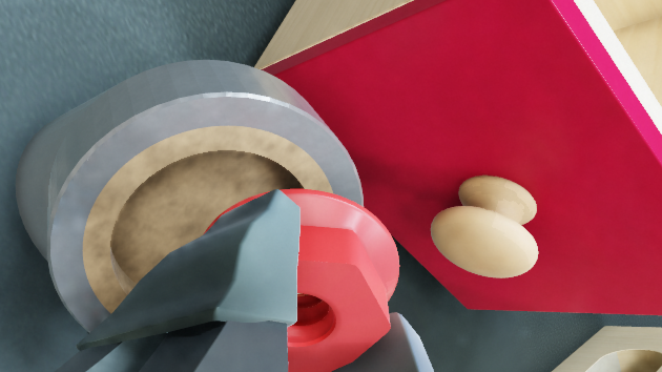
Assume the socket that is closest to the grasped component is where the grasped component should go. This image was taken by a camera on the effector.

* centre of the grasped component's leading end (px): (297, 267)
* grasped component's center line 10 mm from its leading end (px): (296, 309)
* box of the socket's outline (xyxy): [111, 151, 314, 324]
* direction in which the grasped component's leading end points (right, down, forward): [0.01, -0.59, 0.81]
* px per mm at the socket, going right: 5.1
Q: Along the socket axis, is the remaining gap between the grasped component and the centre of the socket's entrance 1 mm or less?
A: no
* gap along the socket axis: 16.7 mm
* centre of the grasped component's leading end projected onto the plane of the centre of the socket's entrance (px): (272, 218)
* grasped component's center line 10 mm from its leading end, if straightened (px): (315, 302)
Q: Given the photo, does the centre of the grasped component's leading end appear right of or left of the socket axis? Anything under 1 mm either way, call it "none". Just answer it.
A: right
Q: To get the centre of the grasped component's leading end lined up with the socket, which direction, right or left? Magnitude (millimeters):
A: left, 11.8 mm
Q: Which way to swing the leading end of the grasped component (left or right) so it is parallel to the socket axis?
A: left
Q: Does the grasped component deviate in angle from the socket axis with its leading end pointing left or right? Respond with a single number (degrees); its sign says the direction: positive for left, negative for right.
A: -19.0
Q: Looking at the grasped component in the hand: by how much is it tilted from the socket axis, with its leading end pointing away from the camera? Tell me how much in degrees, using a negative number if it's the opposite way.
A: -1.5
